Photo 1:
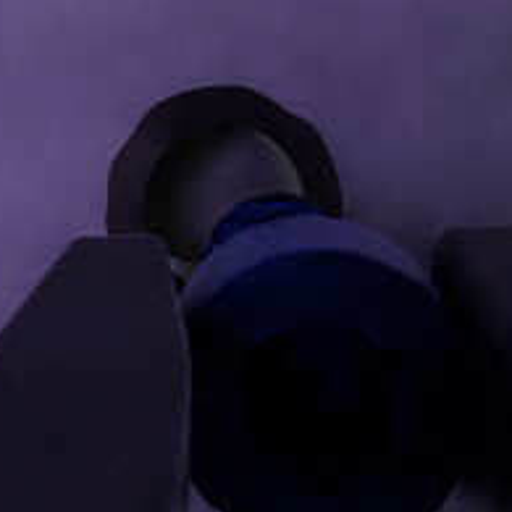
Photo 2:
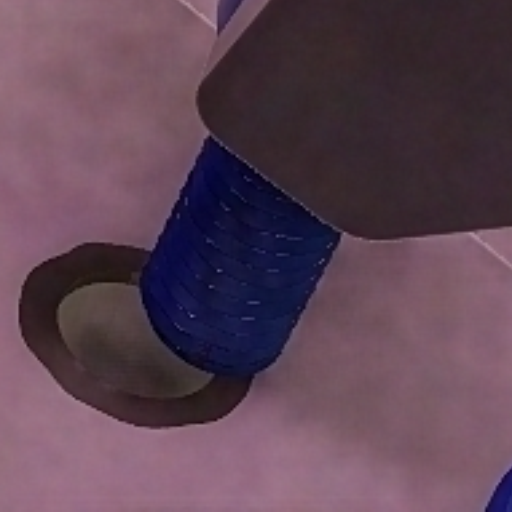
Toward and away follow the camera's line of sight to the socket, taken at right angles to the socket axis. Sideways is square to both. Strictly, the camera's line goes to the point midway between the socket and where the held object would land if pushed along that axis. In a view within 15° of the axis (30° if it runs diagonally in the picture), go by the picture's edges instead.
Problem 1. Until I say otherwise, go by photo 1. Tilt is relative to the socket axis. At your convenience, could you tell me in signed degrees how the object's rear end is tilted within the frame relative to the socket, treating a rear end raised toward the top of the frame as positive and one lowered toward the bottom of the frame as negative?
-2°

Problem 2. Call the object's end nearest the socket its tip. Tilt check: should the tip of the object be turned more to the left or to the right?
left

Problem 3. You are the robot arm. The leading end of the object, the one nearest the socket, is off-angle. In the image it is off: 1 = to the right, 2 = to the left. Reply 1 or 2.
1

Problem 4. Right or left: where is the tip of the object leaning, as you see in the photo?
right

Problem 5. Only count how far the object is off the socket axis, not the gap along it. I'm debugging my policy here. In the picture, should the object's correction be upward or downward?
Upward

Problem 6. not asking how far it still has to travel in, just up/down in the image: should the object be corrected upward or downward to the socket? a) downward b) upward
b

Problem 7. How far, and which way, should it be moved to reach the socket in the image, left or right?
2.7 mm left

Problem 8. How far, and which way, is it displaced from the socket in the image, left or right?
2.7 mm right

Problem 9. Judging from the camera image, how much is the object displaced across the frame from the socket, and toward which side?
2.7 mm toward the right
